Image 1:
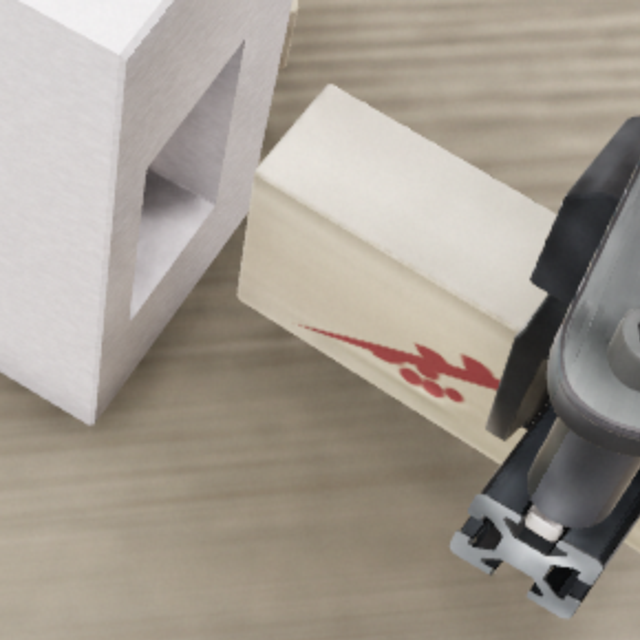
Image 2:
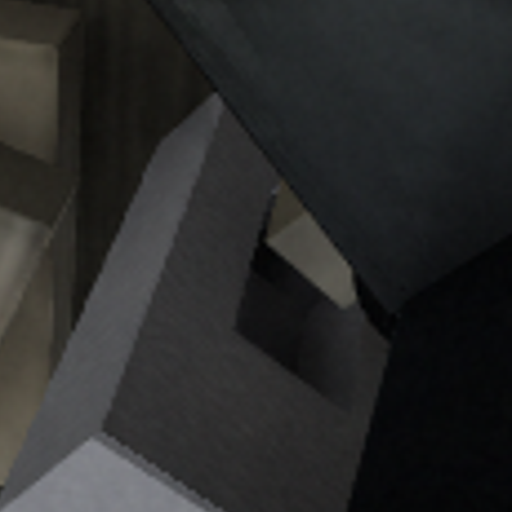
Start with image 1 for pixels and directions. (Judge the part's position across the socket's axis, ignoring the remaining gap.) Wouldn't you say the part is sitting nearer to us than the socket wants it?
No
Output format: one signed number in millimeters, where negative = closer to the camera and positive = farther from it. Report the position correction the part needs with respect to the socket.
-6.4
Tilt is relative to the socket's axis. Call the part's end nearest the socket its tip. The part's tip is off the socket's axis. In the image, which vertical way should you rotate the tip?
Down
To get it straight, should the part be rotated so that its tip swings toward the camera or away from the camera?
Toward the camera
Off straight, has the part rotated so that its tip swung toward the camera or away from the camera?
Away from the camera
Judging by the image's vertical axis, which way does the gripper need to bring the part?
Down
